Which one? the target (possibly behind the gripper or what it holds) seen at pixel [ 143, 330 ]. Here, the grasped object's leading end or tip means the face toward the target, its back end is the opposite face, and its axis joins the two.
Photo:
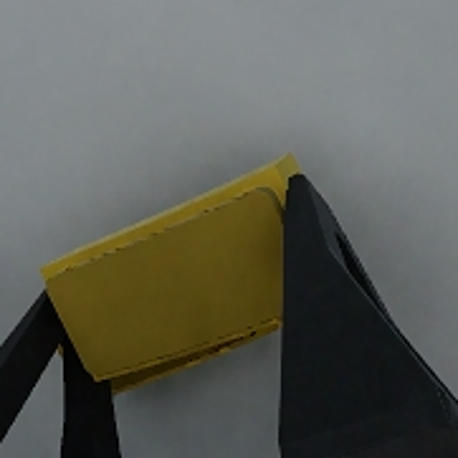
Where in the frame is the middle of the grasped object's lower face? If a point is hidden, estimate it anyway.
(204, 262)
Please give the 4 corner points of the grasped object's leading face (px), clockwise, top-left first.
(75, 248), (291, 151), (349, 270), (127, 352)
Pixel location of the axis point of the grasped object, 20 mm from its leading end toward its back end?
(176, 288)
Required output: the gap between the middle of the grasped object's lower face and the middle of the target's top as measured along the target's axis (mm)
2.4 mm
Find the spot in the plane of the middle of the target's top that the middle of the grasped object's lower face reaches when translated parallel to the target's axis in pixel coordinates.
(207, 259)
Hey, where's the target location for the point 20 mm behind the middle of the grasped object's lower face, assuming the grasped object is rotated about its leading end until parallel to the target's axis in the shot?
(176, 287)
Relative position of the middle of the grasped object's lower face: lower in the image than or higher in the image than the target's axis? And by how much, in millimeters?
Higher, 22.1 mm
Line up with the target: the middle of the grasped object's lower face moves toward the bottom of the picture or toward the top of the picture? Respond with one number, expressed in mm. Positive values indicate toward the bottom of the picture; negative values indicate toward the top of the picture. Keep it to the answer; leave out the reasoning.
22.1
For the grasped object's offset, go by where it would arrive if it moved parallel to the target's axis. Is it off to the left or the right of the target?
right
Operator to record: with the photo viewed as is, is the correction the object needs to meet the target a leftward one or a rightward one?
Leftward
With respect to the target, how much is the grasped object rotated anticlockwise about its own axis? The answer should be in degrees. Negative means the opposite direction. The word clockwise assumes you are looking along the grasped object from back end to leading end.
-4
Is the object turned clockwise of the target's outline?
Yes.
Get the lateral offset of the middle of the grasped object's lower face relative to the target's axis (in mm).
28.0 mm
